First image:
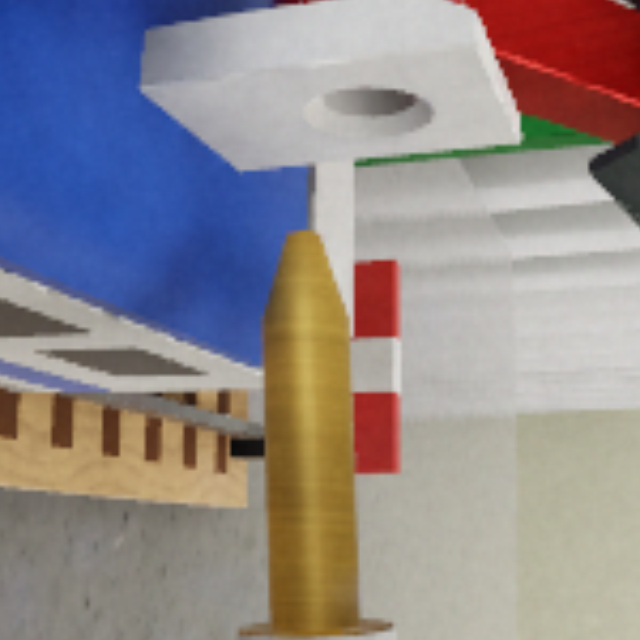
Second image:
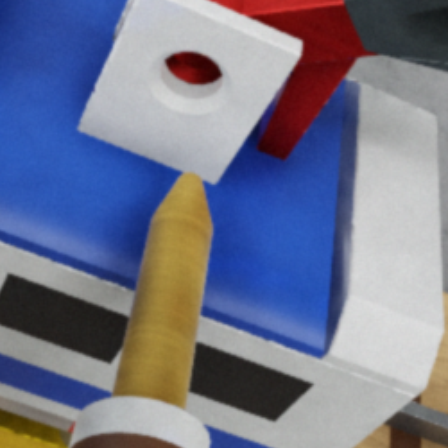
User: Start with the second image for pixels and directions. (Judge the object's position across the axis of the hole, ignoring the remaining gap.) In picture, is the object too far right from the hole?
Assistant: Yes
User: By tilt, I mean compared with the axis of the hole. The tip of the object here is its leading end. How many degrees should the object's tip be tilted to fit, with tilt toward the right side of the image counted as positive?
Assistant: 2°
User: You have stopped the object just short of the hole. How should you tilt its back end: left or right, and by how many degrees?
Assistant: Left, 2°
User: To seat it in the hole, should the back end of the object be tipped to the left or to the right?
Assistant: left
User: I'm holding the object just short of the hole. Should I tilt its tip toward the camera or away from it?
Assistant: Toward the camera.
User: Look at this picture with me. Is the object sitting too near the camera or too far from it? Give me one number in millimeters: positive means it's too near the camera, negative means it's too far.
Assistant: -8.5 mm
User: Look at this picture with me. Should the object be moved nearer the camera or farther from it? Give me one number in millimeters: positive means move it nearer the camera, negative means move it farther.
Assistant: +8.5 mm
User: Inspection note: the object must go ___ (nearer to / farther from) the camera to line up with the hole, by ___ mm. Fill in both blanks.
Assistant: Nearer to, 8.5 mm
